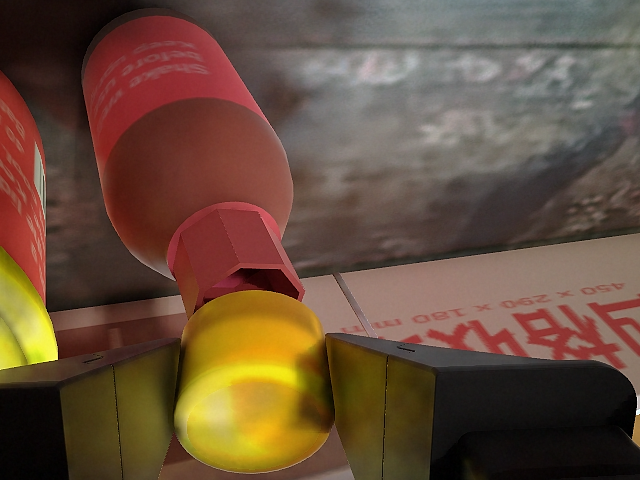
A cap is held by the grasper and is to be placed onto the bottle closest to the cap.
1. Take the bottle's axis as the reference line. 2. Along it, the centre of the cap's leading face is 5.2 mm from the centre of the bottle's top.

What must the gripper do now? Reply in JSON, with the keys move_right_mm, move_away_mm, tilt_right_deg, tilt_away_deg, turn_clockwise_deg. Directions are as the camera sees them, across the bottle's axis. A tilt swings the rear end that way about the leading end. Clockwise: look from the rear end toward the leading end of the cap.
{"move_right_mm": 1.6, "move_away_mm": -5.2, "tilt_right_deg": 14, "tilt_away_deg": 5, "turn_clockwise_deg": 0}
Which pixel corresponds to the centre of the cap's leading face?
(254, 339)
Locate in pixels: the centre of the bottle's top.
(248, 308)
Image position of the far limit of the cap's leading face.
(270, 384)
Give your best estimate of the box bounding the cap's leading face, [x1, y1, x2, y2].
[184, 286, 322, 386]
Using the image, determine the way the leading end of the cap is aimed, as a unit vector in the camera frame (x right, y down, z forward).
[-0.08, -0.58, 0.81]
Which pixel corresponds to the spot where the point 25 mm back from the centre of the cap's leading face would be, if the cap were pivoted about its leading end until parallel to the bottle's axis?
(285, 419)
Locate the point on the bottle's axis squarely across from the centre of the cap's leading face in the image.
(254, 322)
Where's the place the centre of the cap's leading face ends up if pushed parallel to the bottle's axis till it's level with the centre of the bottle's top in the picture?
(248, 325)
